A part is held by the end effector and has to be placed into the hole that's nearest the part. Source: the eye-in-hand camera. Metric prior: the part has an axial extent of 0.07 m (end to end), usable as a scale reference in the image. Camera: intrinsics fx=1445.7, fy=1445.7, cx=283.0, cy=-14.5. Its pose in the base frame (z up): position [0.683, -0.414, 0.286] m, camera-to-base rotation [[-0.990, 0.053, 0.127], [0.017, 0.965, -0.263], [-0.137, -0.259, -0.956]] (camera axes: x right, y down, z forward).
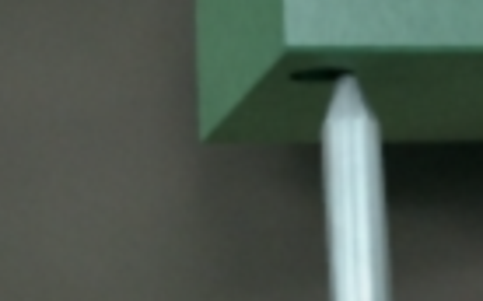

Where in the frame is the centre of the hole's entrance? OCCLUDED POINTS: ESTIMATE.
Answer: (322, 75)
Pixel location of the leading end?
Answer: (346, 77)
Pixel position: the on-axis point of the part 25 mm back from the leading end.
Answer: (359, 266)
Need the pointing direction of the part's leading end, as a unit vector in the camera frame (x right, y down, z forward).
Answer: [-0.04, -0.90, 0.42]
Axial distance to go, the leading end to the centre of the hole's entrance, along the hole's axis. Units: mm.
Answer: 1.6 mm
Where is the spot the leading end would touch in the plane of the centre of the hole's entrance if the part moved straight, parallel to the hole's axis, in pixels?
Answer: (346, 65)
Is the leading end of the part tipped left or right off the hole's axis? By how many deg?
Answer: Left, 0.5 degrees
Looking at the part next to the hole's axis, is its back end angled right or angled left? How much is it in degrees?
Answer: Right, 0.5 degrees
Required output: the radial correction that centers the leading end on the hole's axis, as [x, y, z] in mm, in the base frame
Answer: [3.7, 0.1, -5.2]
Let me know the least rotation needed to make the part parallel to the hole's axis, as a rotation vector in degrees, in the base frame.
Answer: [-10, 0, -1]
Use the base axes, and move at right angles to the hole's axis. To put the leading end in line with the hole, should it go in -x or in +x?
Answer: +x
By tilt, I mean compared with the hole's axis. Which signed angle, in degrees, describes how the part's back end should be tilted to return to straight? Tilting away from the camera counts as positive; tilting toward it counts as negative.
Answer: +9.6°
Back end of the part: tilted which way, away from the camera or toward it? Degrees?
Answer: Toward the camera, 9.6°
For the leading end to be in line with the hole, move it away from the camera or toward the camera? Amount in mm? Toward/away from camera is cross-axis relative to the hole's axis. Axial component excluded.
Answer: Can't tell exactly from this view: somewhere between 2.0 mm toward and 8.0 mm away. I'd look again from closer, or from another side.
